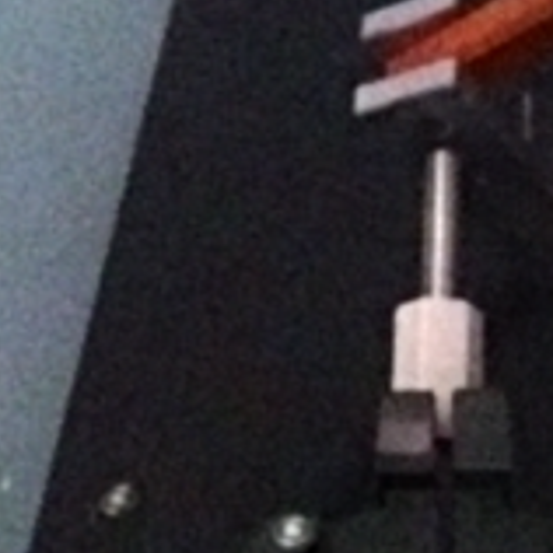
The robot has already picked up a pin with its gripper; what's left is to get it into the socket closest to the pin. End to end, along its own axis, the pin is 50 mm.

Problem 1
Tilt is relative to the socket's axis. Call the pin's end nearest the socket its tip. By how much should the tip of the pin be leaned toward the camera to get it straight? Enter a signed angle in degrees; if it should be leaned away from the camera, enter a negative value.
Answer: -8°
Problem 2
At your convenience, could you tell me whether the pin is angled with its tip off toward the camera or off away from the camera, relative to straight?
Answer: Toward
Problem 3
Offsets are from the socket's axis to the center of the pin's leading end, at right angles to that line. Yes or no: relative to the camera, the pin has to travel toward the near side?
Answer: Yes
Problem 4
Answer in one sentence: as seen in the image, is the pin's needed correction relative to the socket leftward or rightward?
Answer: Its needed correction is leftward.
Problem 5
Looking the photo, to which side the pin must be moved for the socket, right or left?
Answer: Left
